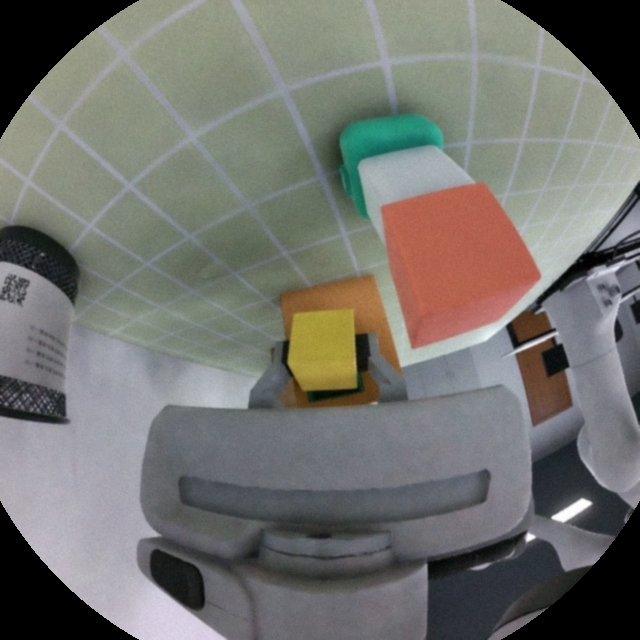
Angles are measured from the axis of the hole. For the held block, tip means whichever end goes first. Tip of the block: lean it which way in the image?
Left

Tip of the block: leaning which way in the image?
Right

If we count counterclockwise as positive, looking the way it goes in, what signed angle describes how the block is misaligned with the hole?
-10°

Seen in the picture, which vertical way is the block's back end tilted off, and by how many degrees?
Up, 17°

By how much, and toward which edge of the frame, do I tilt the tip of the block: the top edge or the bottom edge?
17° toward the top edge

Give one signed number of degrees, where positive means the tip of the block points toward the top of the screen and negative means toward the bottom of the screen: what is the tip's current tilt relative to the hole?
-17
